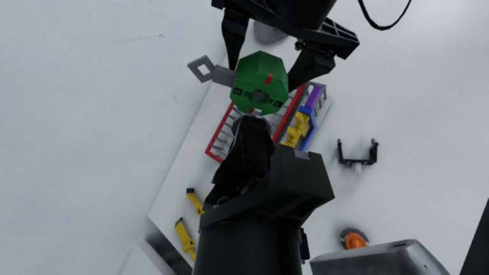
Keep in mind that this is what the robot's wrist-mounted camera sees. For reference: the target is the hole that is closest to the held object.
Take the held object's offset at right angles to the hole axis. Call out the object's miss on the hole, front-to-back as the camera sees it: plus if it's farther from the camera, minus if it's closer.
-4.3 mm
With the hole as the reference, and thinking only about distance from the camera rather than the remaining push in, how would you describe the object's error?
Closer to the camera than the target
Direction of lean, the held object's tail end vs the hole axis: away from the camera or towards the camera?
towards
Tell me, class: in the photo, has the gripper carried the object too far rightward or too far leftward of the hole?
It has carried it too far leftward.
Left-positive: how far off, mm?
4.5 mm
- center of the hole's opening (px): (258, 97)
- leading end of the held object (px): (252, 120)
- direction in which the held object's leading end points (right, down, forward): [0.10, -0.74, 0.66]
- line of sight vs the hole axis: 44.7 degrees
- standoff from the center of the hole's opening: 38.2 mm
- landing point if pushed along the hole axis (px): (254, 94)
